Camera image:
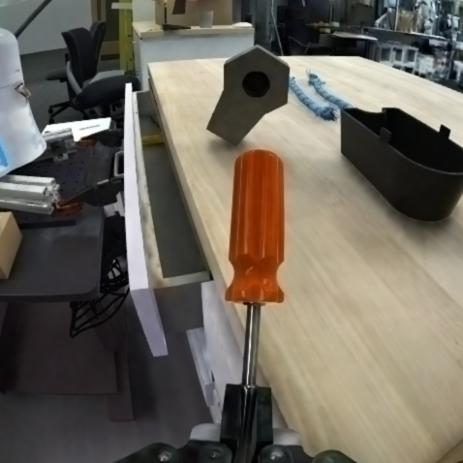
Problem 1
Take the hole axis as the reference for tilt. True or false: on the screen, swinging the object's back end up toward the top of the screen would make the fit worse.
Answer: False
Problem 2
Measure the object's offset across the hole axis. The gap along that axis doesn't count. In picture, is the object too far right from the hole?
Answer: Yes
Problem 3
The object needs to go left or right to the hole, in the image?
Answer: Left
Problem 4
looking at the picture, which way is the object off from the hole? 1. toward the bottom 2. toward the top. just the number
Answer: 2
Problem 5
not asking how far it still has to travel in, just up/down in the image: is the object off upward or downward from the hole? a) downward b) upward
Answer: b
